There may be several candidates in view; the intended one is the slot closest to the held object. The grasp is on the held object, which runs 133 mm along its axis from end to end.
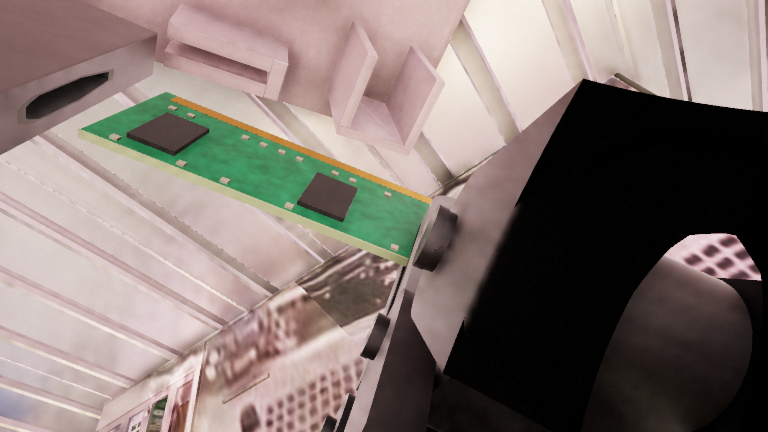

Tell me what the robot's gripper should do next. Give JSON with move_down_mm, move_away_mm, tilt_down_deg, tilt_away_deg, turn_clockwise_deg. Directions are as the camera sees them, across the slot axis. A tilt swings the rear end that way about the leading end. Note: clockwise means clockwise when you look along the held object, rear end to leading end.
{"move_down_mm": 0.5, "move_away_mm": 15.3, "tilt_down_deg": 0, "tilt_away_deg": 7, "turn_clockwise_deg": 0}
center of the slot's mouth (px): (72, 92)
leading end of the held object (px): (127, 111)
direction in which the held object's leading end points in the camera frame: [-0.93, -0.37, -0.05]
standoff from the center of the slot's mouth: 18.2 mm
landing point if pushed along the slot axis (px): (28, 72)
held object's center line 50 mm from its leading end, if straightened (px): (364, 203)
